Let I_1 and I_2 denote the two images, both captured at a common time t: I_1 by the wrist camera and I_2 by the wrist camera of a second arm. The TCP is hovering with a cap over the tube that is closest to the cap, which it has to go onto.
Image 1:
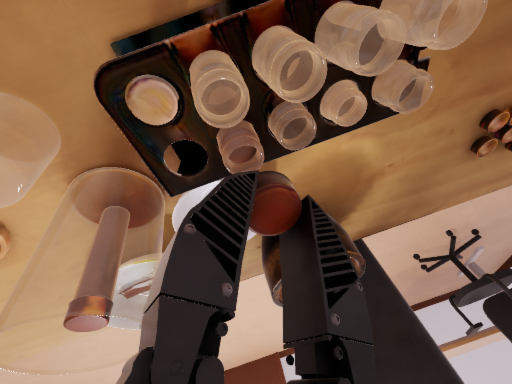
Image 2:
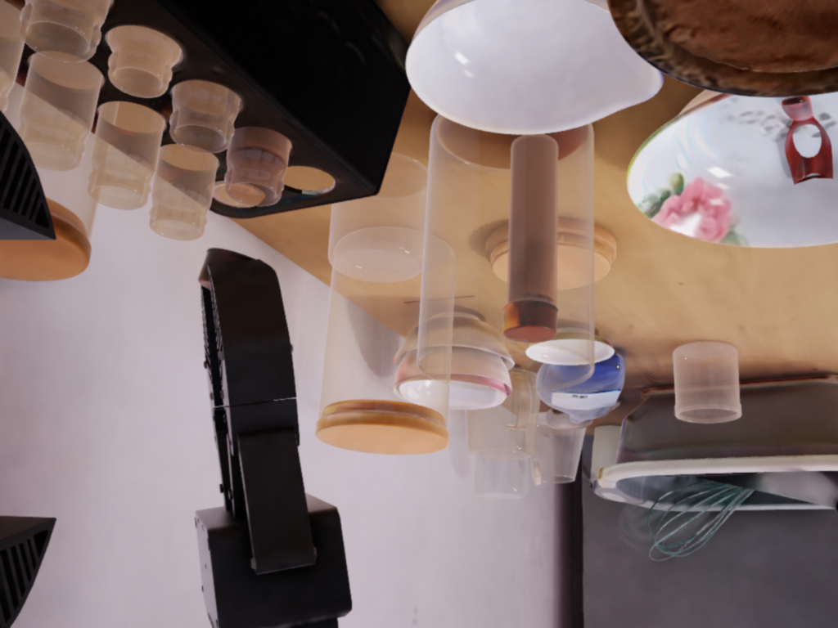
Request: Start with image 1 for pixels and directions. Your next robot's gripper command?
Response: Tilt the cap's back end 15° to the far side, pivoting on its leading end. Shift the cap 4 mm left and 2 mm to the near side. Then guide it straight on.
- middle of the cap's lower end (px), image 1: (266, 197)
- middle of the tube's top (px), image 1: (245, 161)
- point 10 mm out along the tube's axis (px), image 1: (248, 170)
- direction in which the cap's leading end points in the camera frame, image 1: [-0.16, -0.45, 0.88]
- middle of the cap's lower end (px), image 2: (240, 261)
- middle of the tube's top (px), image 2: (252, 194)
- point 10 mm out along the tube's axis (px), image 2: (250, 213)
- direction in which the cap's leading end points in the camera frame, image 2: [0.28, -0.94, 0.21]
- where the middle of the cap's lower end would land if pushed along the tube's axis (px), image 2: (250, 190)
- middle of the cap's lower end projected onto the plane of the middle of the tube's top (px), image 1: (251, 160)
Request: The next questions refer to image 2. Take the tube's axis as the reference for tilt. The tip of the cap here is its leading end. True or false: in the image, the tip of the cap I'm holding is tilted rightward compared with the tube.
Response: True
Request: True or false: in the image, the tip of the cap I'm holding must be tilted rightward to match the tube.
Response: False
